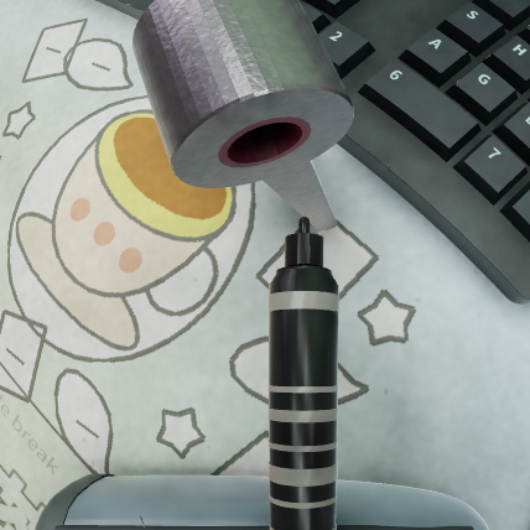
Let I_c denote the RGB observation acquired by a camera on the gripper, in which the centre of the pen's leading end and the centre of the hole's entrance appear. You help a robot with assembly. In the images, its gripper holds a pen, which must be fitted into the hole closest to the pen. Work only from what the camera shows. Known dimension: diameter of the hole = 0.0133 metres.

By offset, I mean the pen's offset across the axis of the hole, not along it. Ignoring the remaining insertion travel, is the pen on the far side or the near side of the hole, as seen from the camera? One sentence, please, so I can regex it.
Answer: It is on the far side.
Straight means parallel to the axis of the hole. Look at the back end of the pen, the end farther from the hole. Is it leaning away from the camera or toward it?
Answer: Toward it
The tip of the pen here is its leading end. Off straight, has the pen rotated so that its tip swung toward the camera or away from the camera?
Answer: Away from the camera
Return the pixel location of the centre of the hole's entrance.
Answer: (265, 143)
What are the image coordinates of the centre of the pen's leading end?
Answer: (304, 216)
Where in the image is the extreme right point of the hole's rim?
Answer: (302, 130)
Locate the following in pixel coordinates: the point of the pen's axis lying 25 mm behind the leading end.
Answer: (303, 351)
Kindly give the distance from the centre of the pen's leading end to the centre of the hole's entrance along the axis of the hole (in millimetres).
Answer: 13.1 mm
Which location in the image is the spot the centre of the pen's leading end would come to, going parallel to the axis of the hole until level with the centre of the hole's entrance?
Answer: (281, 157)
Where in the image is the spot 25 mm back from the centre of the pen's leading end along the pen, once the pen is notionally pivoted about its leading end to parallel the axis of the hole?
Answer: (350, 343)
